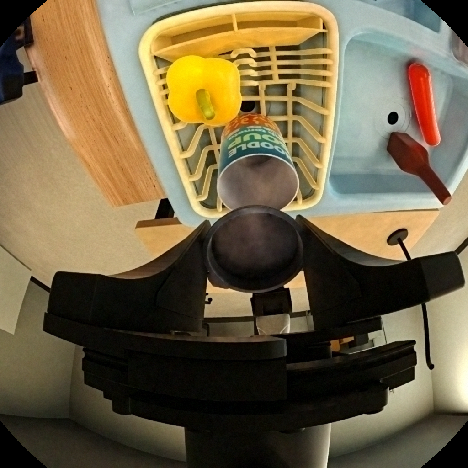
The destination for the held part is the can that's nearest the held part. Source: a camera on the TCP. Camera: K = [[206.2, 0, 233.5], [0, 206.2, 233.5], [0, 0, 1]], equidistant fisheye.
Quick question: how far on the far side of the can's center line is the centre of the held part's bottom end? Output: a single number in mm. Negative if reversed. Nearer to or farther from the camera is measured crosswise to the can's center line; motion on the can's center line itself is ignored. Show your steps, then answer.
Leading end at [254, 245], can at [258, 188]
Gap along the axis ≈ 41.7 mm
Pushed straight in, it lands at [251, 201]
Its miss has a component of 12.1 px away from the camera
Scale that way ≈ 0.96 px/mm
Offset = 12.1 / 0.96 = 12.6 mm
So: 12.6
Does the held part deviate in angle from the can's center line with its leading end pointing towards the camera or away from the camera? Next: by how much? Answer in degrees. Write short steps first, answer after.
Leading end at [254, 245]
10 mm back along its center line: [255, 255]
If it were straight, that would be at [255, 259]
The difference has a component of 3.0 px towards the camera
At about 0.81 px/mm, that's 3.0 / 0.81 = 3.7 mm
Its back end leans asin(3.7 / 10) = 22° that way, so its leading end points away from the camera
So: away, 22°
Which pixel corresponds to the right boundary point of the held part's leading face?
[298, 241]
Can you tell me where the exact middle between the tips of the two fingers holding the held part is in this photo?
[251, 220]
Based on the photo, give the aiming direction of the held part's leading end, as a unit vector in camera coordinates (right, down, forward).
[0.04, -0.51, 0.86]
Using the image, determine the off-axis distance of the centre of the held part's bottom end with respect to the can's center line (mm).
14.4 mm
